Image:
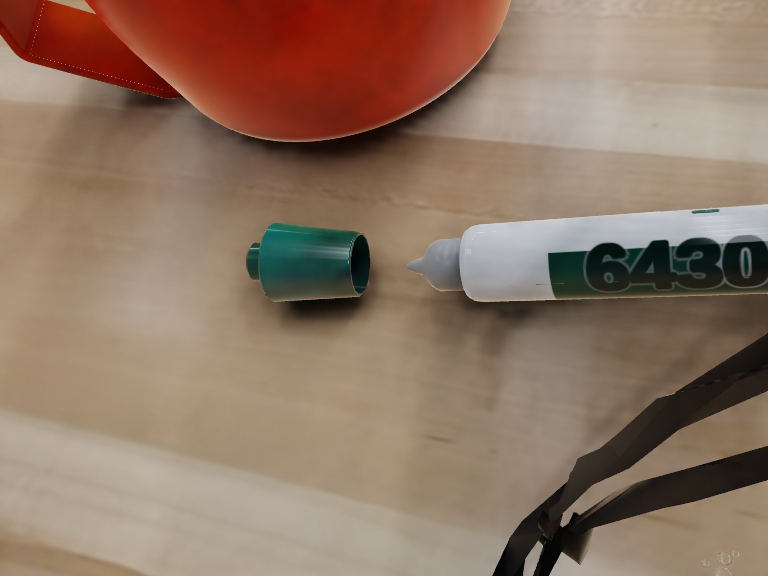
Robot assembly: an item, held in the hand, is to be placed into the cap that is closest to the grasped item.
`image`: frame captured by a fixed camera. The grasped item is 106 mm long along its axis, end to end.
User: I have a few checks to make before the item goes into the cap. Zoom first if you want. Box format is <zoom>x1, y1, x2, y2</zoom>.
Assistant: <zoom>260, 50, 550, 340</zoom>
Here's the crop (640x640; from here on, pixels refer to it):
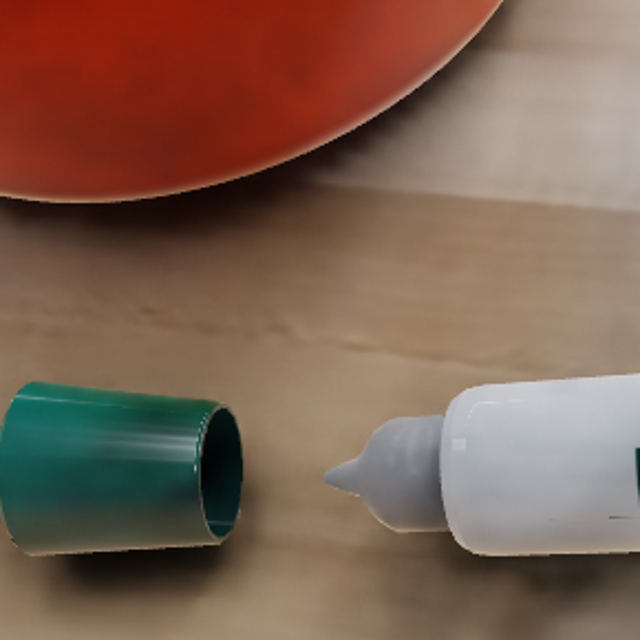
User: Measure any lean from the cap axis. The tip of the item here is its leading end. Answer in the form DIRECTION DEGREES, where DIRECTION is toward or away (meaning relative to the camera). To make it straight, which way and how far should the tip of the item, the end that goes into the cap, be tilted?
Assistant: toward 5
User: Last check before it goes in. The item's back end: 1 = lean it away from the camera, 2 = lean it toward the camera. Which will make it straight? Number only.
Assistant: 1
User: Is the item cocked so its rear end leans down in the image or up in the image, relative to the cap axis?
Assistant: Up
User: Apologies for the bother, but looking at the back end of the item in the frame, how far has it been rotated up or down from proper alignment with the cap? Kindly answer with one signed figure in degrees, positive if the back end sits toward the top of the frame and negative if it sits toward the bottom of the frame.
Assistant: +4°
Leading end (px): (325, 478)
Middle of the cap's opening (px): (222, 472)
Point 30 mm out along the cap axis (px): (499, 479)
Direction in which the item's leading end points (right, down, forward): [-0.92, 0.04, 0.38]
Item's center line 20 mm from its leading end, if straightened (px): (514, 483)
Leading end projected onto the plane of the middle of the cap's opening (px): (221, 476)
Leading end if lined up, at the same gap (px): (326, 475)
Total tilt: 7°
